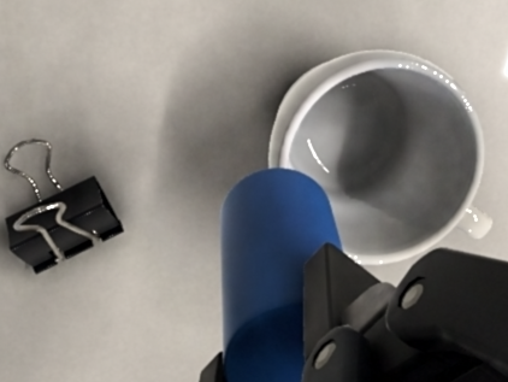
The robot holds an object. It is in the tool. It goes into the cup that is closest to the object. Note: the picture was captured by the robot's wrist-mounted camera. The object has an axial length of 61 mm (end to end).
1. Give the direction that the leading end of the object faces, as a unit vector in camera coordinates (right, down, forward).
[-0.04, -0.43, 0.90]
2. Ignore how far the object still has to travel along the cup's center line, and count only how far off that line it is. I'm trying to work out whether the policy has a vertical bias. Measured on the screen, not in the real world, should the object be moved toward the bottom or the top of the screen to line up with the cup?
Top
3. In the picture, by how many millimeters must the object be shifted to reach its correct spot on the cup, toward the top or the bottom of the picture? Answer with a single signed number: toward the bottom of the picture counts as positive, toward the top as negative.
-6.7 mm
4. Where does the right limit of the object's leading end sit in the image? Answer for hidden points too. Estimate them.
[331, 217]
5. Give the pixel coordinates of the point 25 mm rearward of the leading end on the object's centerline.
[283, 268]
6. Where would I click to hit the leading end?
[275, 217]
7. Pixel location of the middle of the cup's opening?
[382, 165]
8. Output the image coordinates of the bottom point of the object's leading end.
[274, 265]
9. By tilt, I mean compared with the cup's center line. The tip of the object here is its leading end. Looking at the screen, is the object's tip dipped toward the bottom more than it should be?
No
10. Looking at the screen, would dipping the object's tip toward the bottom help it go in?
Yes
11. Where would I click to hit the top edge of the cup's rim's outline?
[387, 67]
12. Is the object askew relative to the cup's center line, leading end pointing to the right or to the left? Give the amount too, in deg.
7° right
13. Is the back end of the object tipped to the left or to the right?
left
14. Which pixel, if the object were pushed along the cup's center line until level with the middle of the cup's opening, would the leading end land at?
[263, 194]
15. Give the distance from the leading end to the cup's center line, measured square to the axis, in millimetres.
35.4
